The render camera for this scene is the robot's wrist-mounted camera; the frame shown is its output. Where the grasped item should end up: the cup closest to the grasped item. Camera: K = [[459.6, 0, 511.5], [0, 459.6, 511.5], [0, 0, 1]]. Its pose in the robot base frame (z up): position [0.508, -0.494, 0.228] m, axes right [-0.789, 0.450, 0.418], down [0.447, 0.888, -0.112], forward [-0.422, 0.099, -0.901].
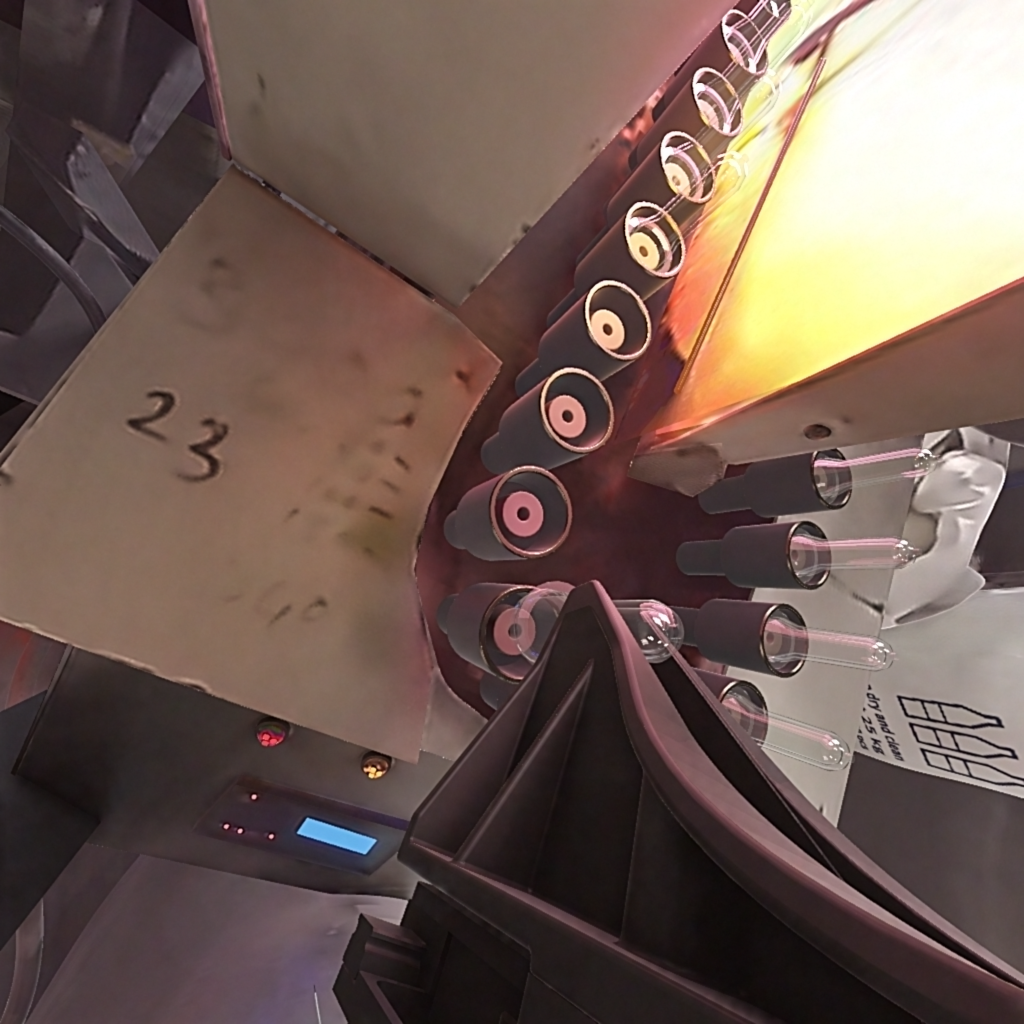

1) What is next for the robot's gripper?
Swing the grasped item's tail end 5° down in the image, pivoting on its leading end. Shift the grasped item 4.4 mm down in the image and 3.1 mm away from the camera. Then slide it straight in.
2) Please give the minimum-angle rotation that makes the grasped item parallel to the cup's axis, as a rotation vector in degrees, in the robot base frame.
[-5, 3, 0]
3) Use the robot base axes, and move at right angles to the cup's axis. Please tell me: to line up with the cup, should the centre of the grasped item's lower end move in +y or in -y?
+y
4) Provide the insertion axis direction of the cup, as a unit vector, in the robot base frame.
[0.00, 0.00, -1.00]
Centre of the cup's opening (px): (524, 634)
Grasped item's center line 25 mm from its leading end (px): (576, 627)
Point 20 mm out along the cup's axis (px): (548, 641)
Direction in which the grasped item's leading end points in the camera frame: [-0.42, 0.20, 0.89]
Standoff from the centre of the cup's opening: 16.6 mm
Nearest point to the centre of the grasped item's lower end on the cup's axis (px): (544, 639)
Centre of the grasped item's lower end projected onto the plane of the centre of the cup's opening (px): (520, 621)
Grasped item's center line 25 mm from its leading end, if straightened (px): (576, 635)
